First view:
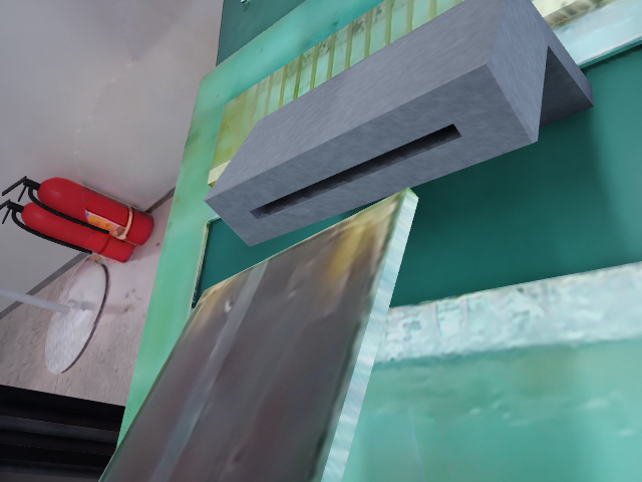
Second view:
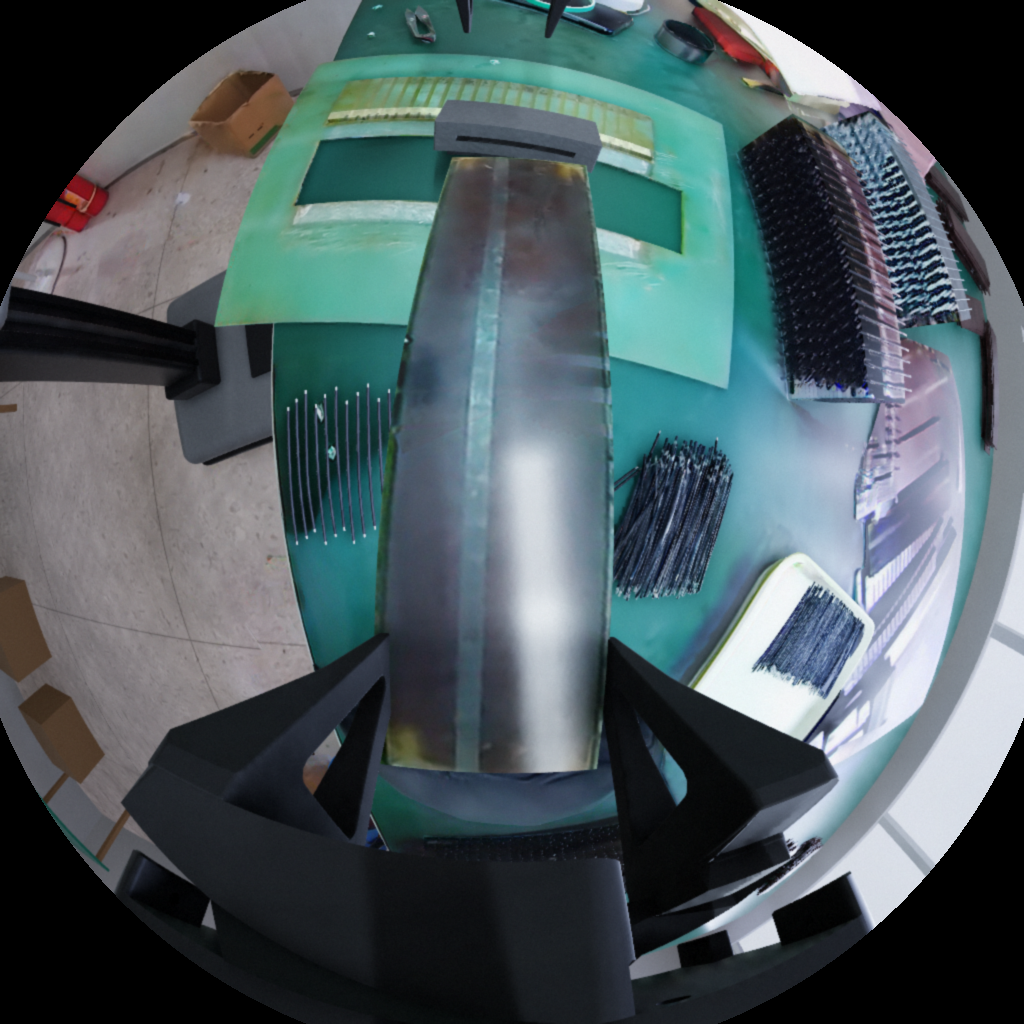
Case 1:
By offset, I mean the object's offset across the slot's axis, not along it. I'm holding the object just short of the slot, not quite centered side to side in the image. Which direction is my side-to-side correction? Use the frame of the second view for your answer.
Leftward.
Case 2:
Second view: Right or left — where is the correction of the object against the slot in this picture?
Left
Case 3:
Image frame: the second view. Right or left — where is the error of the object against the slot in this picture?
Right
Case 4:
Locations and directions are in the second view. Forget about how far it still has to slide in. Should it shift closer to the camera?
No
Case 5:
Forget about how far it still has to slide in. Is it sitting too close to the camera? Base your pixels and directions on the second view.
Yes
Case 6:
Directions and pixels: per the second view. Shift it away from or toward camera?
Away
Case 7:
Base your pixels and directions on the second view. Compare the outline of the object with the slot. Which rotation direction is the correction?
Clockwise
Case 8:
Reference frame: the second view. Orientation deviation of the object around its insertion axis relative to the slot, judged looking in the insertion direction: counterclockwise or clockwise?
counterclockwise
